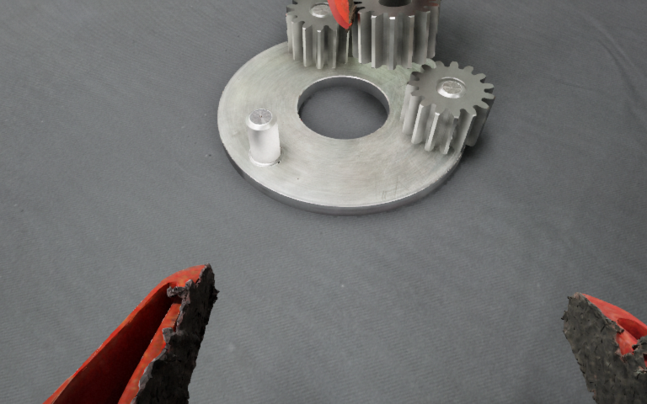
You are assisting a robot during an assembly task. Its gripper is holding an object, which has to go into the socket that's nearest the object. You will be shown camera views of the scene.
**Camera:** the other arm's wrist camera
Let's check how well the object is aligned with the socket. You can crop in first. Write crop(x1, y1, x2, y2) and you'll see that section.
crop(240, 0, 560, 320)
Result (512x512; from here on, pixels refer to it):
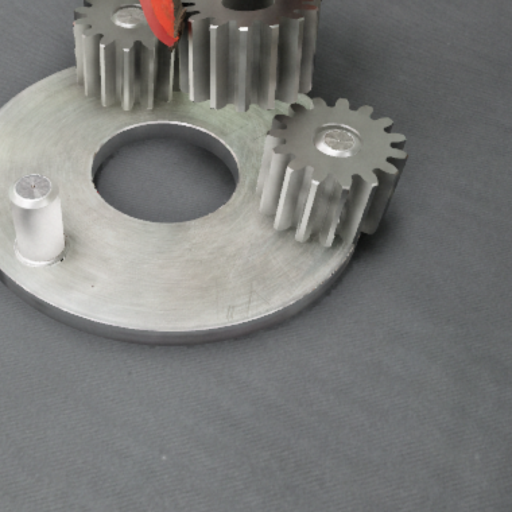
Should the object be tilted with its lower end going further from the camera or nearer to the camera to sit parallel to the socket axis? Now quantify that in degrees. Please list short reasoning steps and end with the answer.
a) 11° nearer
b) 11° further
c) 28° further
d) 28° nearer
Lower end at (245, 82)
20 mm back along its center line: (247, 19)
If it were straight, that would be at (254, 25)
The difference has a component of 6.9 px further from the camera
At about 1.83 px/mm, that's 6.9 / 1.83 = 3.8 mm
Its back end leans asin(3.8 / 20) = 11° that way, so its lower end points nearer to the camera
So: b
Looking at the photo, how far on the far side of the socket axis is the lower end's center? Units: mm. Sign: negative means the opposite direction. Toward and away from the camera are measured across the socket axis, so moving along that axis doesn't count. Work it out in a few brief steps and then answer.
Lower end at (245, 82), socket at (164, 168)
Gap along the axis ≈ 27.2 mm
Pushed straight in, it lands at (235, 148)
Its miss has a component of 26.1 px further from the camera
Scale that way ≈ 1.92 px/mm
Offset = 26.1 / 1.92 = 13.6 mm
So: 13.6
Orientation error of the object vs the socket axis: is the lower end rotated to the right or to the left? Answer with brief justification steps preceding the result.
Lower end at (245, 82)
20 mm back along its center line: (247, 19)
If it were straight, that would be at (254, 25)
The difference has a component of 6.8 px to the left
At about 3.33 px/mm, that's 6.8 / 3.33 = 2.0 mm
Its back end leans asin(2.0 / 20) = 6° that way, so its lower end points to the right
So: Right
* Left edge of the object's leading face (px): (179, 83)
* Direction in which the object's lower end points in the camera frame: [0.07, 0.74, 0.67]
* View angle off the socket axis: 48°
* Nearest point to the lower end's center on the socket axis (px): (168, 102)
